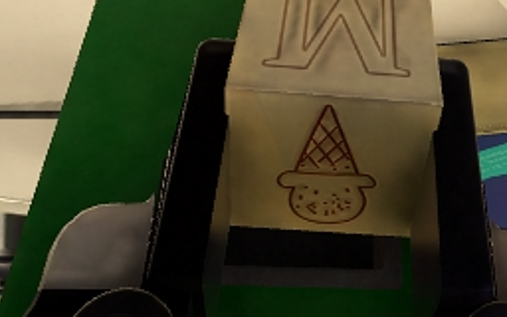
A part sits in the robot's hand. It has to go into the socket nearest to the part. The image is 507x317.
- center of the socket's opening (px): [301, 182]
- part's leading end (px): [324, 157]
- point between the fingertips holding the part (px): [331, 79]
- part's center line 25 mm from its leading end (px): [336, 48]
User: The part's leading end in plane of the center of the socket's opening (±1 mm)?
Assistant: no
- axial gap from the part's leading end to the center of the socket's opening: 13.4 mm
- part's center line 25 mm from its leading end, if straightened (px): [333, 80]
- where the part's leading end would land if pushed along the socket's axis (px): [320, 190]
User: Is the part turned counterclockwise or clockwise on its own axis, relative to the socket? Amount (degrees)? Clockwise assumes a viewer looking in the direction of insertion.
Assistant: clockwise, 2°
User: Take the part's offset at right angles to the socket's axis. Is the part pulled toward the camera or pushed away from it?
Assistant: pulled
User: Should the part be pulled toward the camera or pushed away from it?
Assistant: pushed
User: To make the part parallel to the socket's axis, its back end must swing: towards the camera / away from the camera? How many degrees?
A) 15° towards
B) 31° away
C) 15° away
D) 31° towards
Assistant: A
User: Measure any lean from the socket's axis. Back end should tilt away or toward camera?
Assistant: toward
